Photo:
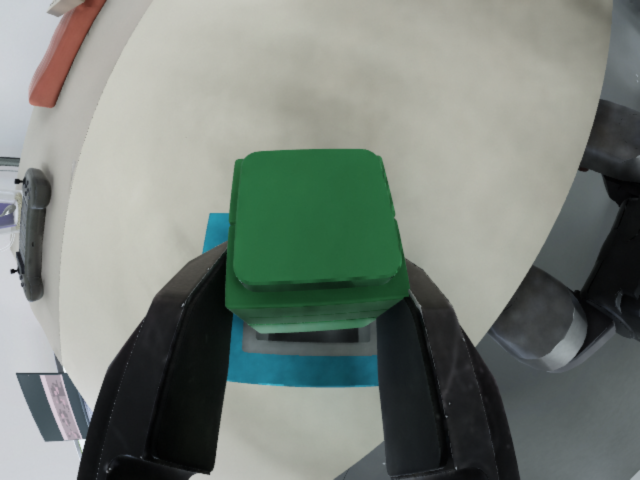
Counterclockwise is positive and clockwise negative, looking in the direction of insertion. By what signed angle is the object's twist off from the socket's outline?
+5°
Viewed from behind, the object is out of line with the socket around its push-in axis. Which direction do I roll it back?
Clockwise
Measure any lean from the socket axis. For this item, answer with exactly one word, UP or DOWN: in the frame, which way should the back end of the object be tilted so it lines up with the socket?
DOWN
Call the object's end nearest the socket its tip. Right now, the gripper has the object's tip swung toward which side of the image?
Left
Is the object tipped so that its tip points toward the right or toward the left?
Its tip points toward the left.
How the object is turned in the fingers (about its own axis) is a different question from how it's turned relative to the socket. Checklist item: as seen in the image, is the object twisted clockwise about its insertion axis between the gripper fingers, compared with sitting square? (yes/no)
No
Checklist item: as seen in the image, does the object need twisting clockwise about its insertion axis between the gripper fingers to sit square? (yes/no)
Yes
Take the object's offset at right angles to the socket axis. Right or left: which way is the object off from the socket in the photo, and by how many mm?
Left, 1.5 mm
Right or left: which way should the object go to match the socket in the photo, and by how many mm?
Right, 1.5 mm
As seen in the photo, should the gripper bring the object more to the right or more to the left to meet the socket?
It should bring it more to the right.
